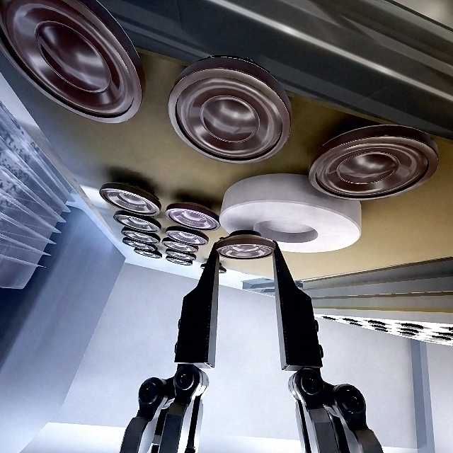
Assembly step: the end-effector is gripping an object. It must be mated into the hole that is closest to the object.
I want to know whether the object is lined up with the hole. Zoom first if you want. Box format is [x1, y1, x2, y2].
[170, 140, 370, 340]
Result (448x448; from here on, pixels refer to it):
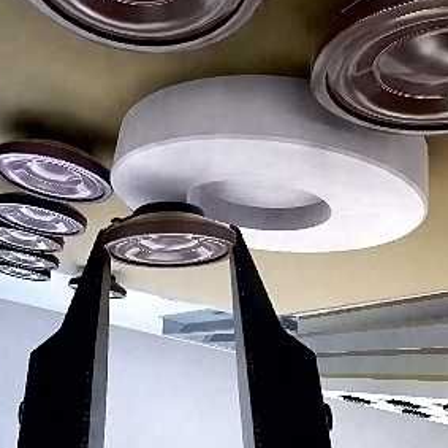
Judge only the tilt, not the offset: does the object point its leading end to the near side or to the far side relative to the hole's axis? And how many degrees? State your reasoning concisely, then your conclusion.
If it were straight, the object would be seen about 72° from end-on
It's seen about 71° from end-on
Its tail end leans 72 - 71 = 1° to the near side, so its leading end points to the far side
=> Far side, 1 deg
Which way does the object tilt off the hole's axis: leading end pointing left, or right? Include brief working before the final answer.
Leading end at [168, 212]
10 mm back along its center line: [168, 251]
If it were straight, that would be at [161, 250]
The difference has a component of 7.3 px right
At about 4.12 px/mm, that's 7.3 / 4.12 = 1.8 mm
Its tail end leans asin(1.8 / 10) = 10° that way, so its leading end points left
=> Left
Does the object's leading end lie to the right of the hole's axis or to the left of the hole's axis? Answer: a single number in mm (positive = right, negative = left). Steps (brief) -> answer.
Leading end at [168, 212], hole at [256, 207]
Gap along the axis ≈ 2.0 mm
Pushed straight in, it lands at [169, 204]
Its miss has a component of 86.2 px left
Scale that way ≈ 4.19 px/mm
Offset = 86.2 / 4.19 = 20.6 mm
=> -20.6
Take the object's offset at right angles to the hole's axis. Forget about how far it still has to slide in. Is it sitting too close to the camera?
No
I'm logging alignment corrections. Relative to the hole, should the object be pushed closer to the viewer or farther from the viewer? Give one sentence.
It should be pushed closer to the viewer.
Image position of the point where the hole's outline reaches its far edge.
[248, 228]
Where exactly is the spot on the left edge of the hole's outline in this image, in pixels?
[186, 197]
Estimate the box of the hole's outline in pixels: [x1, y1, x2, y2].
[186, 179, 331, 230]
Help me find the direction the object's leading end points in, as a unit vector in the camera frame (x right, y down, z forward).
[0.01, -0.93, 0.36]
